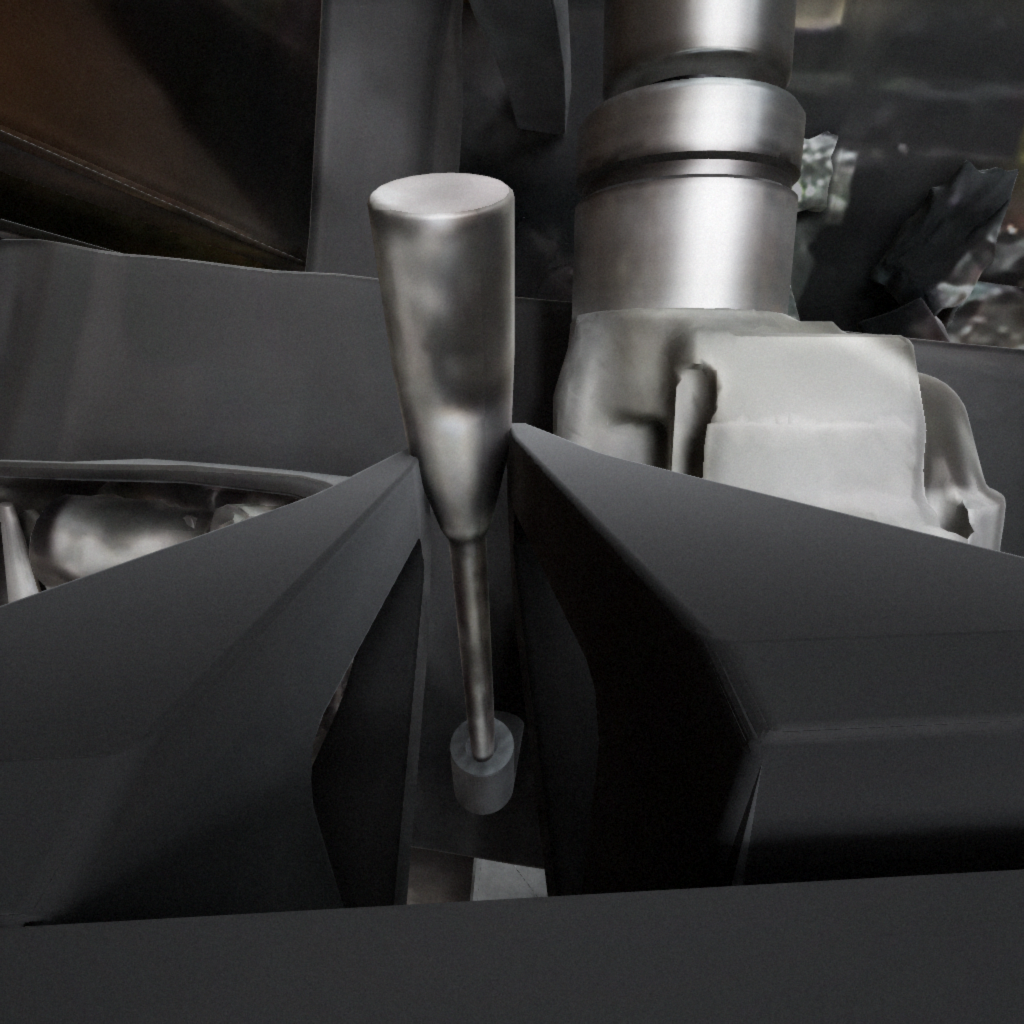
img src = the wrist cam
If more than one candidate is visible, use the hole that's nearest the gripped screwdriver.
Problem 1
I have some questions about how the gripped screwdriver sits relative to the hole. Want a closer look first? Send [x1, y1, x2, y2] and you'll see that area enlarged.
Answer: [420, 690, 560, 830]
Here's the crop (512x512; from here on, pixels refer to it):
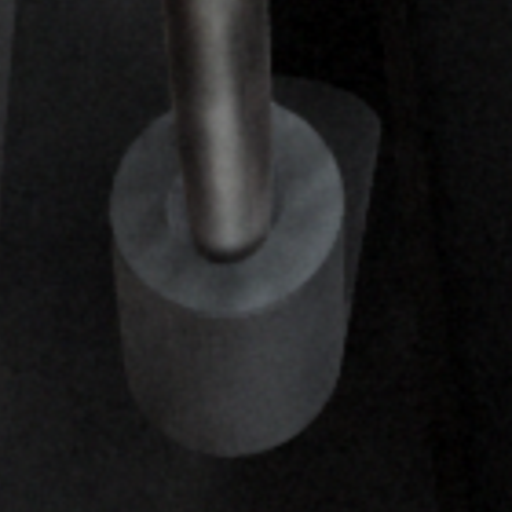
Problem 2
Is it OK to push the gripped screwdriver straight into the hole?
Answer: Not yet. Tilt the gripped screwdriver's back end 3° away from the camera, pivoting on its leading end. Shift the gripped screwdriver 3.0 mm away from the camera. Then guide it straight in.
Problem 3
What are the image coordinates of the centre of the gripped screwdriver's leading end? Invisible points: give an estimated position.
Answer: (232, 233)
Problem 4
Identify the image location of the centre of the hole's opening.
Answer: (226, 200)
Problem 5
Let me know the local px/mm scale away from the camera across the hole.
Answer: 14.4
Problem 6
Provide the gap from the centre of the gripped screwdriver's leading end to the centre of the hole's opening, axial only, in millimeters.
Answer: 1.3
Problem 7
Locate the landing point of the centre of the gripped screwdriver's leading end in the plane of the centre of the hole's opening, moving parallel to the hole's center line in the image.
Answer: (232, 243)
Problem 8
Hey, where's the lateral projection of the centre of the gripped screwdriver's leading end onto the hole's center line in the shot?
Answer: (226, 189)
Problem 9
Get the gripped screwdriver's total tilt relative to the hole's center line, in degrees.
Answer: 3
